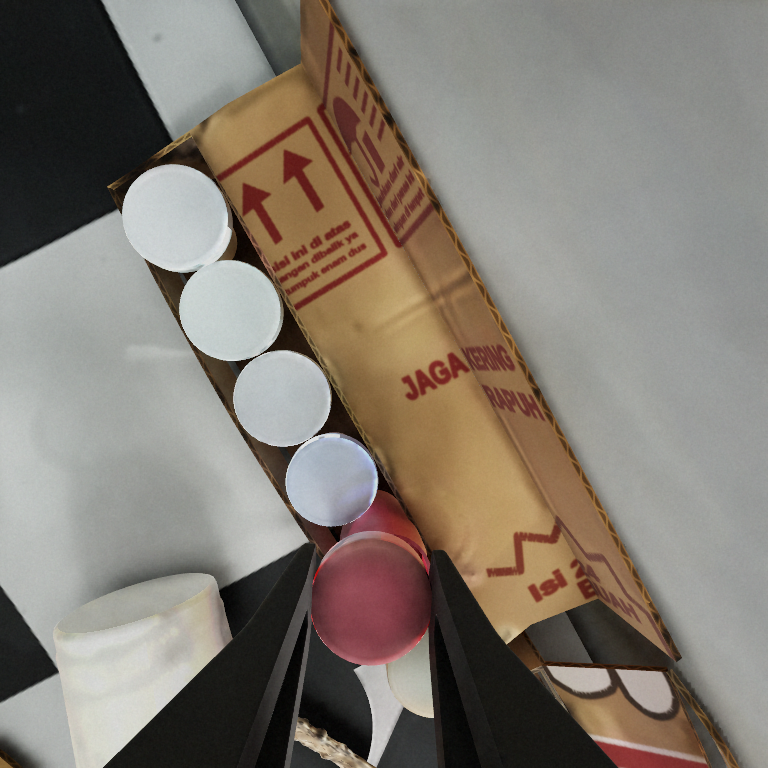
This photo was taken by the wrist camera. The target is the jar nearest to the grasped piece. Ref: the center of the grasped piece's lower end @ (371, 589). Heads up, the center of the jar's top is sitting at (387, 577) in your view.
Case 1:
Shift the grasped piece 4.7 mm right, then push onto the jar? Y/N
No. Tilt the grasped piece's tail end 3° right and 10° away from the camera, pivoting on its leading end. Then make that move, and slide it straight on.
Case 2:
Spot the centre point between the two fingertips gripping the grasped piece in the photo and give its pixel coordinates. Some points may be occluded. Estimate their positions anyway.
(373, 562)
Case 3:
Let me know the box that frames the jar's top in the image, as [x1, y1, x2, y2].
[342, 534, 431, 621]
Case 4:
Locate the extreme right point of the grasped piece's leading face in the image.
(428, 578)
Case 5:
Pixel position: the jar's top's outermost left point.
(342, 587)
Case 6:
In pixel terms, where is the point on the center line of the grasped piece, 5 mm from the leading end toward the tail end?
(371, 596)
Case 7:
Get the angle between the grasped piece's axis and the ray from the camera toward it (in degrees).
18°
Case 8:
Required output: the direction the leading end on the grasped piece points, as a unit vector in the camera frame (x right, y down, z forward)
[-0.02, 0.09, 1.00]
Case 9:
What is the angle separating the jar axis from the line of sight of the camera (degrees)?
26°
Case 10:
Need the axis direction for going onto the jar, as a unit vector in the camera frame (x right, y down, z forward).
[-0.09, -0.07, 0.99]
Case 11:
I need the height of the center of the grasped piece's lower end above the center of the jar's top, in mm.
6.6 mm
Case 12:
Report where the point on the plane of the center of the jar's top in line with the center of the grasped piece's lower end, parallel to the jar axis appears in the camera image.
(370, 578)
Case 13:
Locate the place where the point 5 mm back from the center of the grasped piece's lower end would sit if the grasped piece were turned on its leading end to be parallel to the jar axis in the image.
(373, 599)
